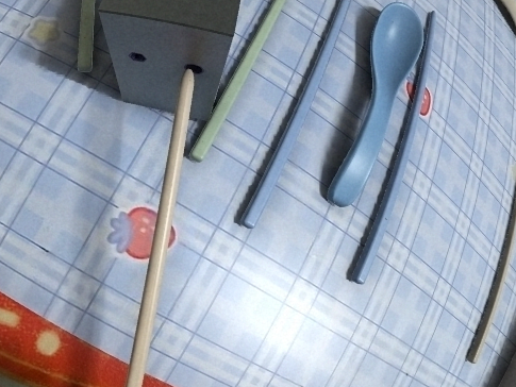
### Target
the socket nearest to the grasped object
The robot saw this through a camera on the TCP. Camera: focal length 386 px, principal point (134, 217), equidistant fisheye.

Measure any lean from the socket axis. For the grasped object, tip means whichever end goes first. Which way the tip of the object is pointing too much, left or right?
It points too much to the left.
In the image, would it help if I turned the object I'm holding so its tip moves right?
Yes
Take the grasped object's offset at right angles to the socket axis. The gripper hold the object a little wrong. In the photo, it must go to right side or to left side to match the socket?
Right side
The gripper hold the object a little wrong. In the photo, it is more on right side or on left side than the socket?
Left side
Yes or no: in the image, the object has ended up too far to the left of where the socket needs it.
Yes
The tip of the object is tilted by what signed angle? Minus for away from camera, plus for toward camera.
+7.2°
